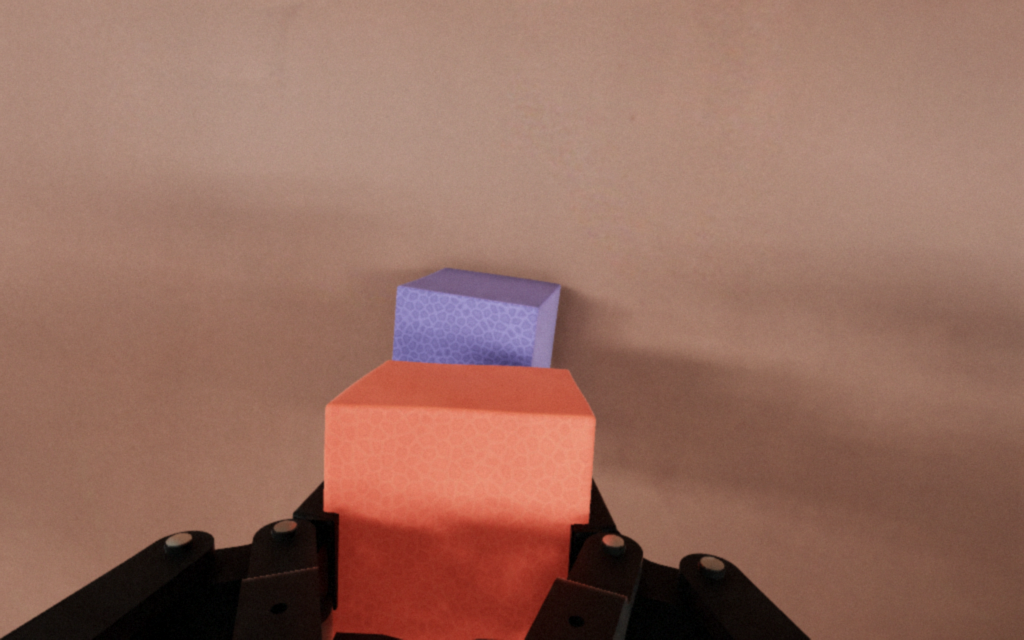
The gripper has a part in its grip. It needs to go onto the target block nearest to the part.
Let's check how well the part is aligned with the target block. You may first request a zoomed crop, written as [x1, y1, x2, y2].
[260, 170, 730, 640]
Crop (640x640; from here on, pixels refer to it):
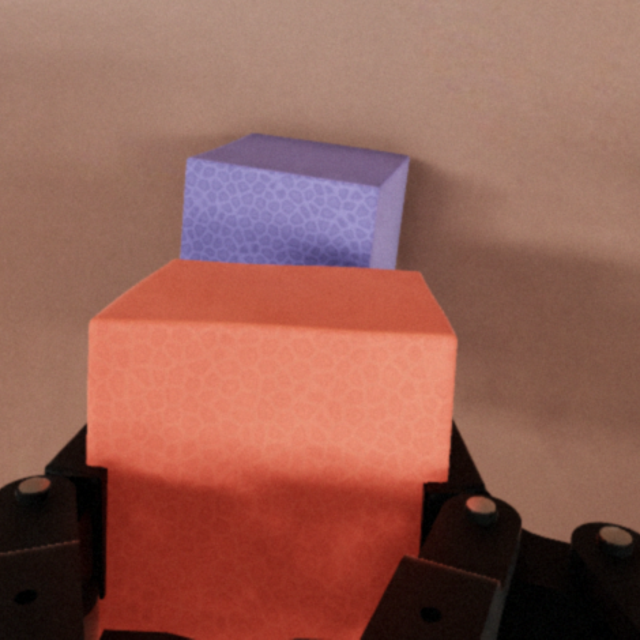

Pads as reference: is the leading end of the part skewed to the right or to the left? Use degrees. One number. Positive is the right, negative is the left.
0

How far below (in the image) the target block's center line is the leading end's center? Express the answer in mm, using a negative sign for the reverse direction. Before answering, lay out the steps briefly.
Leading end at x=290, y=386, target block at x=270, y=269
Gap along the axis ≈ 43.8 mm
Pushed straight on, it lands at x=332, y=322
Its miss has a component of 48.7 px toward the bottom of the picture
Scale that way ≈ 3.16 px/mm
Offset = 48.7 / 3.16 = 15.4 mm
=> +15.4

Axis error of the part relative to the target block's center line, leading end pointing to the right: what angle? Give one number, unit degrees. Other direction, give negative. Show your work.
Leading end at x=290, y=386
50 mm back along its center line: x=269, y=478
If it were straight, that would be at x=212, y=507
The difference has a component of 55.4 px to the right
At about 5.29 px/mm, that's 55.4 / 5.29 = 10.5 mm
Its back end leans asin(10.5 / 50) = 12° that way, so its leading end points to the left
=> -12

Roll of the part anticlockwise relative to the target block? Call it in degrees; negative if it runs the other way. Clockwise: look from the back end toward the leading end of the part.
+5

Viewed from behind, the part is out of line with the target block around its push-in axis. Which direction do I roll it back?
Clockwise

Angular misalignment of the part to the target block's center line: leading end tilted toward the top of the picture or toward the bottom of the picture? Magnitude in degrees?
7° down

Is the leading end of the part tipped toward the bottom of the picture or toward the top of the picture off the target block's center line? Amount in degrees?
7° down
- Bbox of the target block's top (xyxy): [172, 156, 380, 380]
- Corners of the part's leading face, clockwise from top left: x=171, y=257, x=421, y=270, x=406, y=511, x=163, y=498
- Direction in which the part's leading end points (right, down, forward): [0.01, -0.09, 1.00]
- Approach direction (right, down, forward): [0.22, -0.21, 0.95]
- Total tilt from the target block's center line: 14°
